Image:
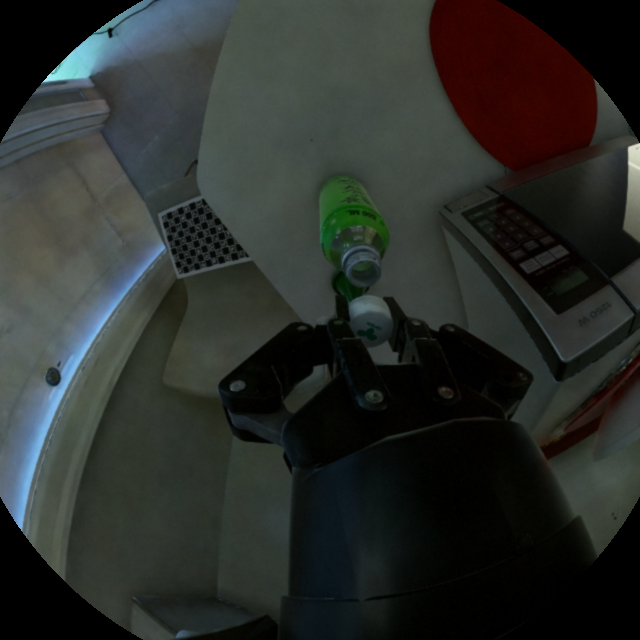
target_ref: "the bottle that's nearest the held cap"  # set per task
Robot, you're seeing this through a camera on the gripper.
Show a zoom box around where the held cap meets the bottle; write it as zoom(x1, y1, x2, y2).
zoom(310, 210, 450, 350)
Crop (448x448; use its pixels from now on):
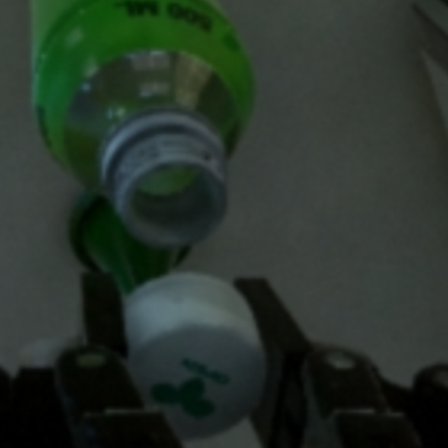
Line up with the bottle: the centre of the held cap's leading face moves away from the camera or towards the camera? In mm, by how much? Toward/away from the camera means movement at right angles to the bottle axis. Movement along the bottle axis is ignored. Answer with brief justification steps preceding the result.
Leading end at (180, 332), bottle at (174, 206)
Gap along the axis ≈ 35.7 mm
Pushed straight on, it lands at (159, 229)
Its miss has a component of 18.6 px away from the camera
Scale that way ≈ 3.47 px/mm
Offset = 18.6 / 3.47 = 5.4 mm
So: Towards, 5.4 mm
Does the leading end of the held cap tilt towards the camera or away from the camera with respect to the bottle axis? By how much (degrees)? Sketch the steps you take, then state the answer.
If it were straight, the held cap would be seen about 44° from end-on
It's seen about 37° from end-on
Its rear end leans 44 - 37 = 7° towards the camera, so its leading end points away from the camera
So: Away, 7 deg
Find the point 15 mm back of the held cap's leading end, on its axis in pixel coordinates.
(191, 379)
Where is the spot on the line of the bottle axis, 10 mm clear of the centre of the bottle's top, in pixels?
(181, 232)
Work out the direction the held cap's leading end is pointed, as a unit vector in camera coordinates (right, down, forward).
[0.01, -0.61, 0.79]
